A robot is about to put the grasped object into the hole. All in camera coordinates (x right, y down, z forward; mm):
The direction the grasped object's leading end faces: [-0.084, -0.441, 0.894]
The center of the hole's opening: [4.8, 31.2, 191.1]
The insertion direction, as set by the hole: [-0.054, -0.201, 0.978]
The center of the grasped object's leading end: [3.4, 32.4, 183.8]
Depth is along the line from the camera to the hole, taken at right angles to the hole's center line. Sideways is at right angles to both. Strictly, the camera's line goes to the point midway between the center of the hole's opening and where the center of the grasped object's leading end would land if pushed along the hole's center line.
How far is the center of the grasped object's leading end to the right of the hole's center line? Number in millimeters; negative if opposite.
-1.7

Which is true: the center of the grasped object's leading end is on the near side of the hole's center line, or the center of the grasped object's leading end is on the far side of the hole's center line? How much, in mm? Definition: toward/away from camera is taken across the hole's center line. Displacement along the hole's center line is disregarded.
0.6 mm to the near side

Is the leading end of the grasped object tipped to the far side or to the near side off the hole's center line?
Near side
